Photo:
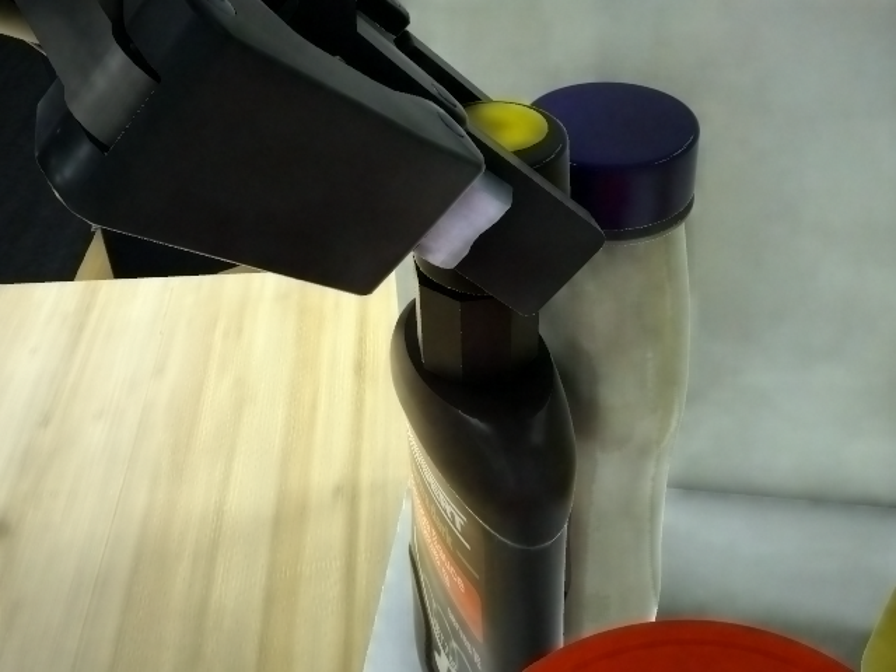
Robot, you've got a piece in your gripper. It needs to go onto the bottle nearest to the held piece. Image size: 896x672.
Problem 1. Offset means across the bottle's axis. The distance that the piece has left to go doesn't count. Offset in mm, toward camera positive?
-1.3 mm

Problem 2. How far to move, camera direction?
1.3 mm toward the camera.

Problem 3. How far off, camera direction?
1.3 mm too far from the camera.

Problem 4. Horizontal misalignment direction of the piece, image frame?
right

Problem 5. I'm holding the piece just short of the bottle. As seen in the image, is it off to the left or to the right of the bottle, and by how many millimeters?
To the right, 3.4 mm
